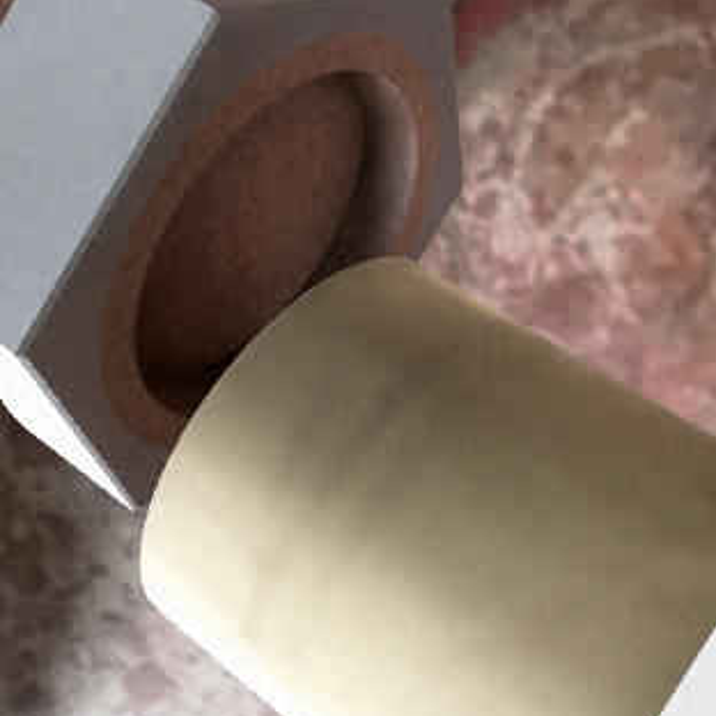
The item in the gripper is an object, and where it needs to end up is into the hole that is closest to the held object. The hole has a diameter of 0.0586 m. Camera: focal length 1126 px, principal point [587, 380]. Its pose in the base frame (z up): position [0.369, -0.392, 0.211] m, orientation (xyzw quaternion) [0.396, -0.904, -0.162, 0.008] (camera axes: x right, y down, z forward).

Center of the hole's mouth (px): [291, 253]
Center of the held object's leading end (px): [299, 435]
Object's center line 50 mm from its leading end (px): [605, 651]
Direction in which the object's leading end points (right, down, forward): [-0.82, -0.53, 0.22]
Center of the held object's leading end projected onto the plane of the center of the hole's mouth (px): [178, 349]
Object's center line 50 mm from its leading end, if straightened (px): [603, 653]
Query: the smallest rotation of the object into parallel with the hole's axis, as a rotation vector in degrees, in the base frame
[0, 1, 0]
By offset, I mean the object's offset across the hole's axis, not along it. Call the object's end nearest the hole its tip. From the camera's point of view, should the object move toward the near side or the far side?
Toward the far side.
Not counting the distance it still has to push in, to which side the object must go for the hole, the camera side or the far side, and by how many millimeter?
To the far side, 9 mm.
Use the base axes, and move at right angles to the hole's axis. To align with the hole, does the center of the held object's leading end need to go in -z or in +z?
-z
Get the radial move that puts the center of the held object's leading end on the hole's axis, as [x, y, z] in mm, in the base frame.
[0.0, -15.3, -16.4]
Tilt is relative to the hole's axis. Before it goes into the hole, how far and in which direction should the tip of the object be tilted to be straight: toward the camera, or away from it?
2° away from the camera
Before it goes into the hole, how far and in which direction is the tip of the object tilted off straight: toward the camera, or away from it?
2° toward the camera
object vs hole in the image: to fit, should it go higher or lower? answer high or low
high
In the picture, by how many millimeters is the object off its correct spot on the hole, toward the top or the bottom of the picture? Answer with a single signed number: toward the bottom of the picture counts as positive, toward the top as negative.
+21 mm
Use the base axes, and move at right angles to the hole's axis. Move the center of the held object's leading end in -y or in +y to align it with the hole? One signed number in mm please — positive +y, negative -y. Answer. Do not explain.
-15
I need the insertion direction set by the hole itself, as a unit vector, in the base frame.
[0.90, 0.32, -0.30]
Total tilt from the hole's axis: 2°
